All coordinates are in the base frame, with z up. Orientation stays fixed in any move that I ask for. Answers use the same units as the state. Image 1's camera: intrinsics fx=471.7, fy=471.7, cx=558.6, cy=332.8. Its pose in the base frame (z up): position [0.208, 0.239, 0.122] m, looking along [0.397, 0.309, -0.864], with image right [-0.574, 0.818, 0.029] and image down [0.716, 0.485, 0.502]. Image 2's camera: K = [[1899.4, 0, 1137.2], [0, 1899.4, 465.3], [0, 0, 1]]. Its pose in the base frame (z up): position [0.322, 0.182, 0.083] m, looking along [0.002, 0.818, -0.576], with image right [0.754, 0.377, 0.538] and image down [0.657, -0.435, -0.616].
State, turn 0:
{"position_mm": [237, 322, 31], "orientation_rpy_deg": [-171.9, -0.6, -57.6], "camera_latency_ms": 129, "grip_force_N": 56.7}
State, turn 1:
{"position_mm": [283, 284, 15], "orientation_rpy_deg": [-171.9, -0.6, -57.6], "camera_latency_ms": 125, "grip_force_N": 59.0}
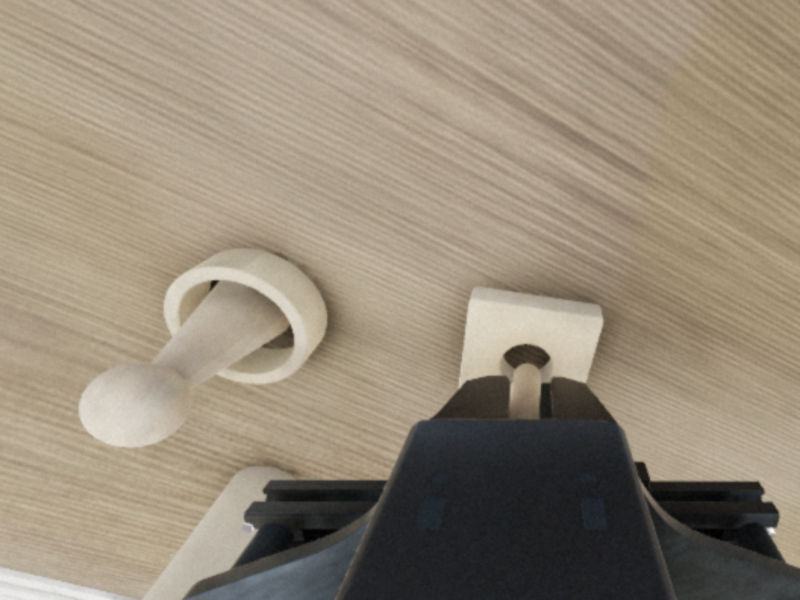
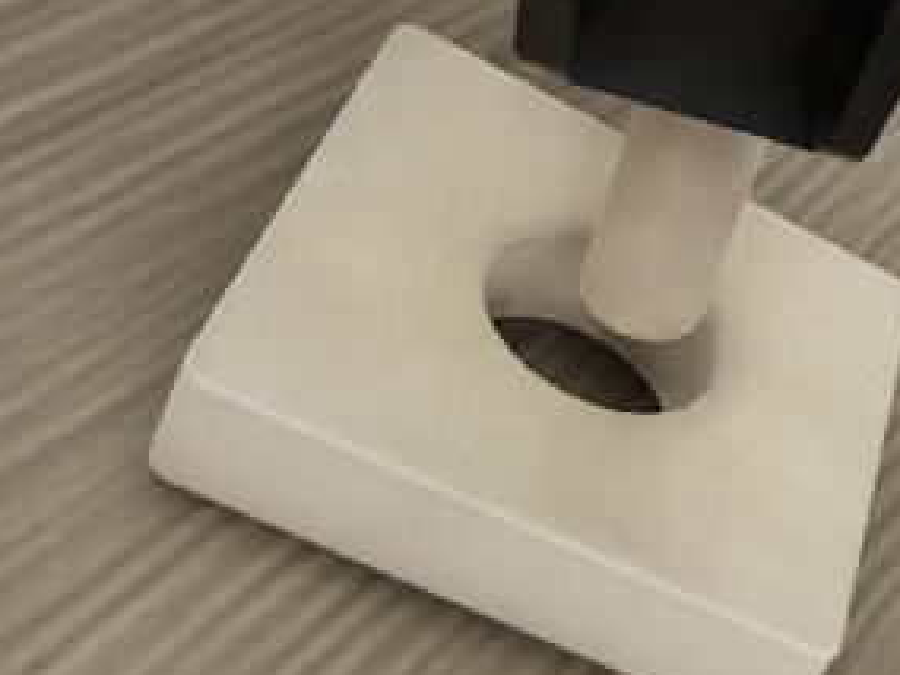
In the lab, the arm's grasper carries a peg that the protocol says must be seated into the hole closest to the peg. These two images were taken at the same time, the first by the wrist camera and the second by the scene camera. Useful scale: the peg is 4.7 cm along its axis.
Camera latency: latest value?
125 ms

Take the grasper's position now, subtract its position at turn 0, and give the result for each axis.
[46, -38, -16]

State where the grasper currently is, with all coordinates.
[283, 284, 15]

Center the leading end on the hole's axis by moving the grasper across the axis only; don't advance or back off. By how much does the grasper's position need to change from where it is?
[-1, -1, 0]
